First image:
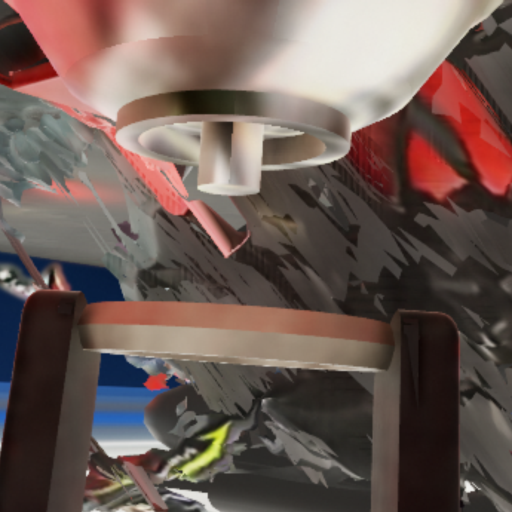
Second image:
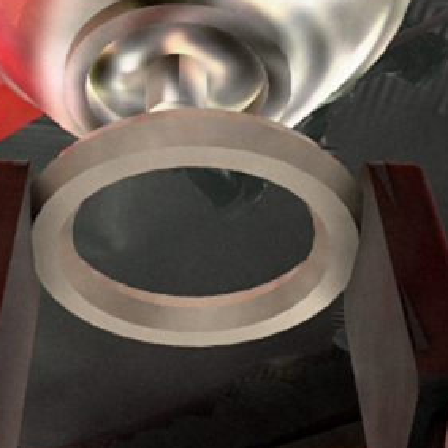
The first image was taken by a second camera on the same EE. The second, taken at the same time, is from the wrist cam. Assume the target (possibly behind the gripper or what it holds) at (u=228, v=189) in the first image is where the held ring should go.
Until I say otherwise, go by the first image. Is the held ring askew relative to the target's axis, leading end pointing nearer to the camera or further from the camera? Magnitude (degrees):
Further, 1.1 degrees
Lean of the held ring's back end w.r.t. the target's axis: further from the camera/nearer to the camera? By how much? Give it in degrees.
Nearer, 1.1 degrees
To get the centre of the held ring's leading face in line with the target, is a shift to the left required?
Yes
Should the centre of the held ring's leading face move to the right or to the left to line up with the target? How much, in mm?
Left, 2.0 mm
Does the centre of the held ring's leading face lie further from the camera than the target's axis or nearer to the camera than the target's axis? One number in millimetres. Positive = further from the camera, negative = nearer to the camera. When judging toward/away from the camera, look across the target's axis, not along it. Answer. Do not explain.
-0.5
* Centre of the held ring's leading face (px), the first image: (236, 317)
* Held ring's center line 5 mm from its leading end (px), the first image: (233, 356)
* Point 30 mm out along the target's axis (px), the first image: (213, 423)
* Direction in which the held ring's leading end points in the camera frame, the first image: [0.07, -1.00, 0.06]
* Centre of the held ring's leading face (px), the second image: (192, 220)
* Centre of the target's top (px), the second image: (176, 122)
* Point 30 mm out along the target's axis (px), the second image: (174, 317)
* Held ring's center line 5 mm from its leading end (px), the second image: (192, 253)
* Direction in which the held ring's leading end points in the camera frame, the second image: [0.06, -0.78, 0.62]
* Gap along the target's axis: 16.4 mm
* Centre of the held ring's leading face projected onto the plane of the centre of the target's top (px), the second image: (192, 120)
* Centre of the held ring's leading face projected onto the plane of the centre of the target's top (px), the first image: (244, 189)
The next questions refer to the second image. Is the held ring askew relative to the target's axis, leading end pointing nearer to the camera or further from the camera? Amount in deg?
Further, 1.1 degrees
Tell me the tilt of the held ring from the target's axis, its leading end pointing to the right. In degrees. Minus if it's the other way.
0.1
